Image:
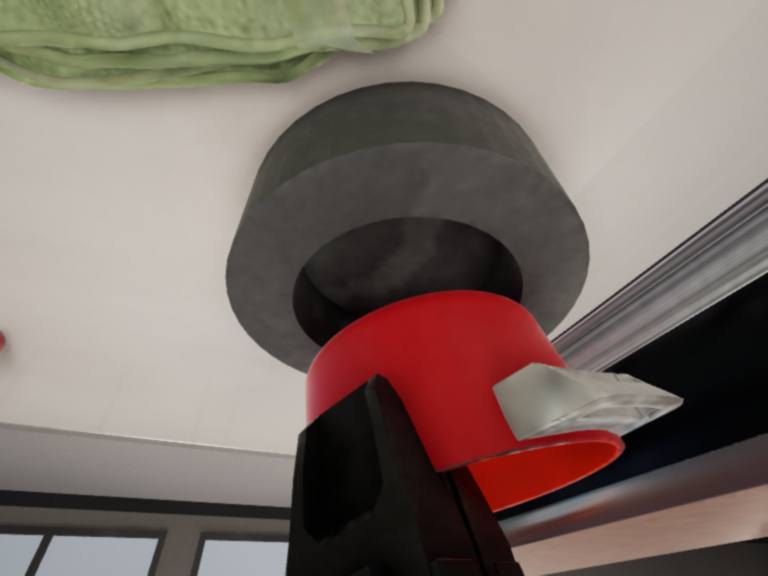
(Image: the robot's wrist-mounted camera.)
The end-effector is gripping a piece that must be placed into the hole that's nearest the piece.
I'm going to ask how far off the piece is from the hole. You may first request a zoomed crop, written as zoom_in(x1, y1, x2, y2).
zoom_in(140, 90, 580, 530)
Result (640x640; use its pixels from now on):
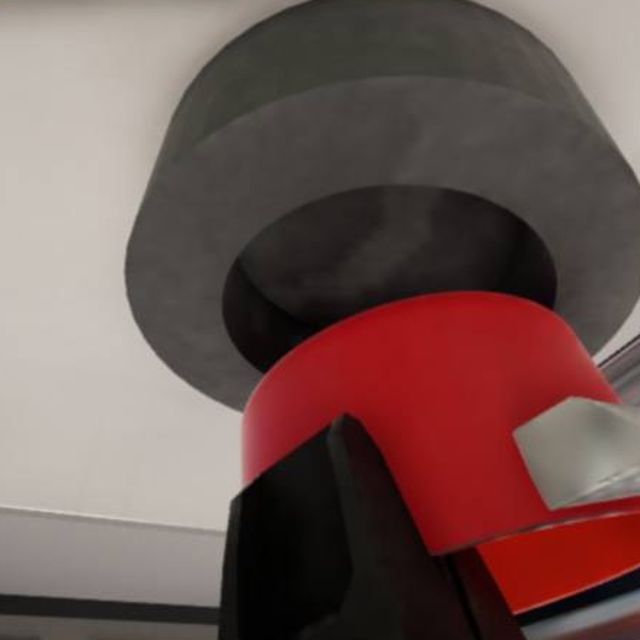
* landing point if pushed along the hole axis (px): (399, 330)
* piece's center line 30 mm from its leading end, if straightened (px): (421, 511)
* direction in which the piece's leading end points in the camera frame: [-0.21, -0.75, 0.62]
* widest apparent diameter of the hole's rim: 335 px
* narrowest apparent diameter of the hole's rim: 216 px
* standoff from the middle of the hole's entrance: 17.5 mm
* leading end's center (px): (406, 387)
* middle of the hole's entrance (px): (388, 318)
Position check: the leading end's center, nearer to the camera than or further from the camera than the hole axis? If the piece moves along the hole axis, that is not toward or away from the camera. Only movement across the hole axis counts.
further
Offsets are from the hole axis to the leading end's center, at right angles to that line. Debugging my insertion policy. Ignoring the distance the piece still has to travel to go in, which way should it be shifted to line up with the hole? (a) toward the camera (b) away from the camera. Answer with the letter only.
a
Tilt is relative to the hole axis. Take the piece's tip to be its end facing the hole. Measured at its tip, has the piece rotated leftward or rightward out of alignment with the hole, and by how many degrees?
Leftward, 10°
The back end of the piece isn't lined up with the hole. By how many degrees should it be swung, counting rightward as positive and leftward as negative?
-10°
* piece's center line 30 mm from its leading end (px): (445, 510)
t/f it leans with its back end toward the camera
false
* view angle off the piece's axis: 63°
